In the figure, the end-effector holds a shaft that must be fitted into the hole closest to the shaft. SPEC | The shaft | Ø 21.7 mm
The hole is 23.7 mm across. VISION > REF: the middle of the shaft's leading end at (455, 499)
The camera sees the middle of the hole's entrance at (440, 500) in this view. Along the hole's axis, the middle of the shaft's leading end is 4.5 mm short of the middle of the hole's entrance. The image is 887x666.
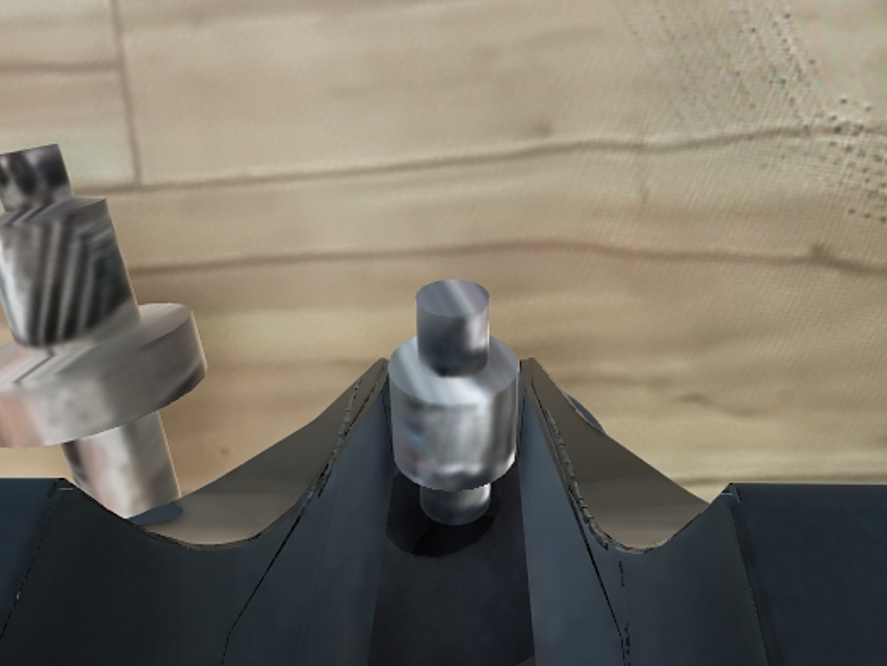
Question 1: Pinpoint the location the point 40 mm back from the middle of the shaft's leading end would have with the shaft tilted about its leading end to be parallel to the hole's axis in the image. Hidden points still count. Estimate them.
(401, 346)
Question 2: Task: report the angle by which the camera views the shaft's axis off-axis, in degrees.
47°
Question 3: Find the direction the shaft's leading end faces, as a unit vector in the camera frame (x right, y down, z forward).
[0.00, 0.88, 0.47]
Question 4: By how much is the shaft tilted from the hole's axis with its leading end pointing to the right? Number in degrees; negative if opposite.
-14
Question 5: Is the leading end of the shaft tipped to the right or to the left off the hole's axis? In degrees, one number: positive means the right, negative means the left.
-14
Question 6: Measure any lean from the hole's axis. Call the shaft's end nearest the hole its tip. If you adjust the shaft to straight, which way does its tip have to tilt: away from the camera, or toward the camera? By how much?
Away from the camera, 7 degrees
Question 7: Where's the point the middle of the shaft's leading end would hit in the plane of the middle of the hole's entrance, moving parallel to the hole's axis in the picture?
(460, 513)
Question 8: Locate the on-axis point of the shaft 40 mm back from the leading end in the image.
(452, 313)
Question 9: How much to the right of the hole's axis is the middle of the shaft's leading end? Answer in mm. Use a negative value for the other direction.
3
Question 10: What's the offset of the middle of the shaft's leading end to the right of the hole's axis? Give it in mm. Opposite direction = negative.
3
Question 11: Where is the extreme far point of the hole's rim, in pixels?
(424, 455)
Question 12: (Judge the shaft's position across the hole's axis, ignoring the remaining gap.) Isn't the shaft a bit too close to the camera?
Yes
